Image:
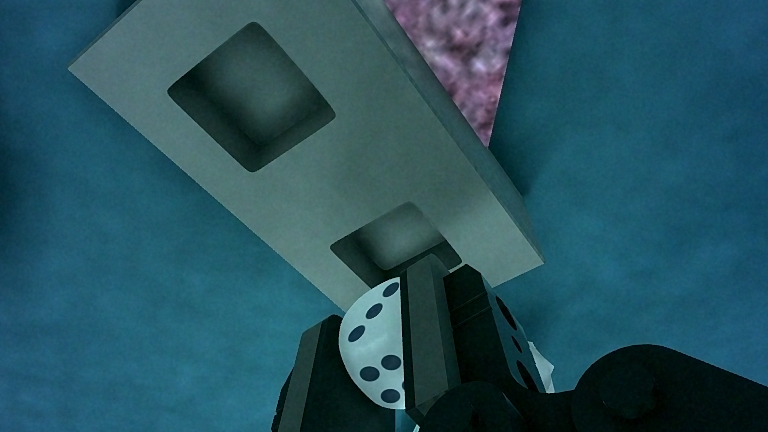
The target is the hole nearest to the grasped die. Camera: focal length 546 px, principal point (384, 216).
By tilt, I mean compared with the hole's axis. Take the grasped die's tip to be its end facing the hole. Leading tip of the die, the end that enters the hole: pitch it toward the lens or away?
Toward the lens
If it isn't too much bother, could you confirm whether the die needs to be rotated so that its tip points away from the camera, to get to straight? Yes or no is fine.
No
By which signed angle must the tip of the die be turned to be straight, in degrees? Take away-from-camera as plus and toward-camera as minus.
-12°
